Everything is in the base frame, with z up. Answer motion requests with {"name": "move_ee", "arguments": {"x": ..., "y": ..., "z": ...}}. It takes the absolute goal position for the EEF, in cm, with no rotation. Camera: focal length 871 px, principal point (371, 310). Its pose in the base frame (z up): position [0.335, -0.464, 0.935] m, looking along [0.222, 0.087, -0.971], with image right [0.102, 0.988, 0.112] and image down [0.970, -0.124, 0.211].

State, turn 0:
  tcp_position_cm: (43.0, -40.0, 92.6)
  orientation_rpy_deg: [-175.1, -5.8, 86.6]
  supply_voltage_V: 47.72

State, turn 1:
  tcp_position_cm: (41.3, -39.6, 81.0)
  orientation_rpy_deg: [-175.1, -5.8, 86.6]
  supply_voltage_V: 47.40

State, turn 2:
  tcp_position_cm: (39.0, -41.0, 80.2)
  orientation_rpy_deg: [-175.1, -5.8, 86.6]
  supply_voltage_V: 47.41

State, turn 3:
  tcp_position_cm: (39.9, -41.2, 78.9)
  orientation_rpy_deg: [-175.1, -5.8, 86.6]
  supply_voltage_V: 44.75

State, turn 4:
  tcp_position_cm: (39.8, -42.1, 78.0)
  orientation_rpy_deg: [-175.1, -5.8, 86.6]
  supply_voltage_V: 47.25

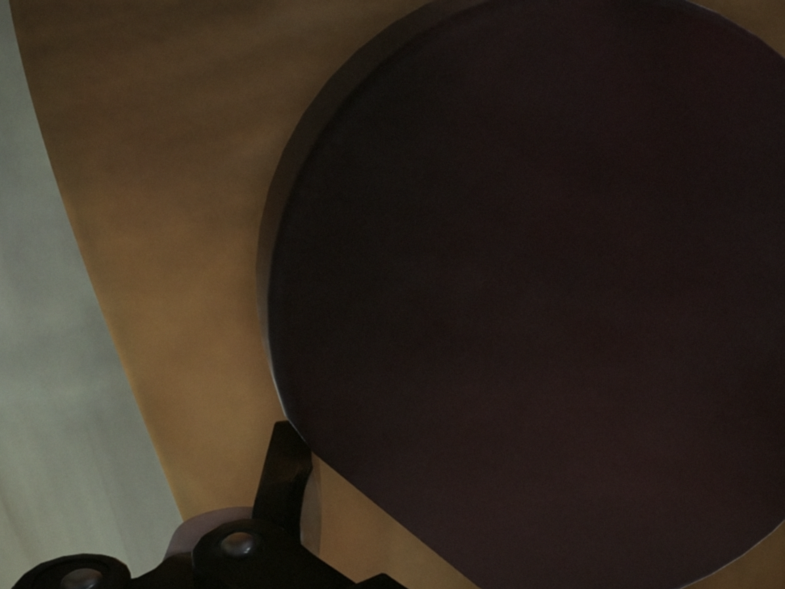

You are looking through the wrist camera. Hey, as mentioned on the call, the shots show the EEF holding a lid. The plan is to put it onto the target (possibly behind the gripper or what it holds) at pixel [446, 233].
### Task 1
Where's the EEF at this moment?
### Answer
(39.8, -42.1, 78.0)
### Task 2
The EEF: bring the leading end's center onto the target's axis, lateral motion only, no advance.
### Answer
{"name": "move_ee", "arguments": {"x": 39.1, "y": -42.9, "z": 78.0}}
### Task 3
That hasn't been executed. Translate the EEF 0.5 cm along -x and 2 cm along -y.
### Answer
{"name": "move_ee", "arguments": {"x": 39.3, "y": -44.1, "z": 78.0}}
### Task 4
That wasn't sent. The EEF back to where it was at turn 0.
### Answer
{"name": "move_ee", "arguments": {"x": 43.0, "y": -40.0, "z": 92.6}}
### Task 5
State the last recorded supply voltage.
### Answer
47.25 V
